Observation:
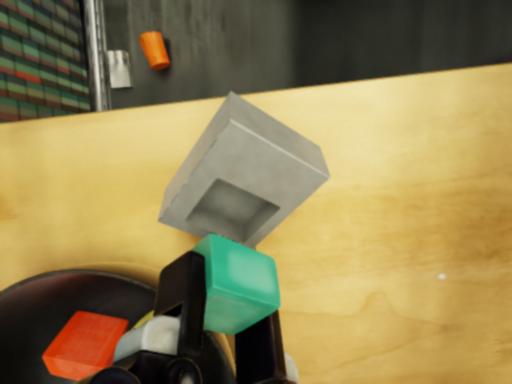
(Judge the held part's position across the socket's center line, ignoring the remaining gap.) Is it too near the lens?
Yes
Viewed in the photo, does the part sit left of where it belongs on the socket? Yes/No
Yes
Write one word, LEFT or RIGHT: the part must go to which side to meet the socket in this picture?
RIGHT
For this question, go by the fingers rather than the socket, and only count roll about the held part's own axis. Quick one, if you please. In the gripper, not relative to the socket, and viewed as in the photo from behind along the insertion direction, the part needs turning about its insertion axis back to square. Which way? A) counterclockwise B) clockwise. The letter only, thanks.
B
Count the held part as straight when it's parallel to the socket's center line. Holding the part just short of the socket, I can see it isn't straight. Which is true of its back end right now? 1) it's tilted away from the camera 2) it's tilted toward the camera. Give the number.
1
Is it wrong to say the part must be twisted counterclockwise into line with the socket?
No
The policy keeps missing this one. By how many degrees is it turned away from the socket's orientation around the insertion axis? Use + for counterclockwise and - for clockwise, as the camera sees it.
-6°
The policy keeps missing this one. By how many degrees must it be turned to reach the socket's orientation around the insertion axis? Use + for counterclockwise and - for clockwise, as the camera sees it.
6°
